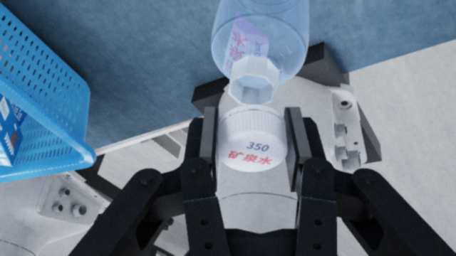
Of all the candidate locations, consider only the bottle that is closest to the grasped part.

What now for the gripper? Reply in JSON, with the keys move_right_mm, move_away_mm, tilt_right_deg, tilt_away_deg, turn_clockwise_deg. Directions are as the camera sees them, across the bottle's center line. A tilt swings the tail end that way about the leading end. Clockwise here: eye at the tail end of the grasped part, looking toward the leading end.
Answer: {"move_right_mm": -2.2, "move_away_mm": 2.4, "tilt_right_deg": -8, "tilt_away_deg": 3, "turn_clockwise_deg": 0}
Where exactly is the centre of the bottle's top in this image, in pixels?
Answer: (252, 90)
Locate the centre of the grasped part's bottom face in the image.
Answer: (251, 126)
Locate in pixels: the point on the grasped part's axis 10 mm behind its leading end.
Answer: (252, 142)
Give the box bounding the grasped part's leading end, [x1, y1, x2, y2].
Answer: [218, 103, 284, 146]
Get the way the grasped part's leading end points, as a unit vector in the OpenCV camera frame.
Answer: [0.00, -0.78, 0.63]
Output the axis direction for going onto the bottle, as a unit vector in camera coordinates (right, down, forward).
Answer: [0.14, -0.80, 0.58]
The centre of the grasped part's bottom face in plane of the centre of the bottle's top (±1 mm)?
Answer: No
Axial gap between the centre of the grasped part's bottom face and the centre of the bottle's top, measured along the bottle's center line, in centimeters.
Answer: 2.55 cm
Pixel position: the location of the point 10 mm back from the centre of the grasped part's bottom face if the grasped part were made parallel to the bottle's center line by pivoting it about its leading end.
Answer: (249, 143)
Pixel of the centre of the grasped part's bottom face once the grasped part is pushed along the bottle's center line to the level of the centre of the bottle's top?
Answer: (256, 88)
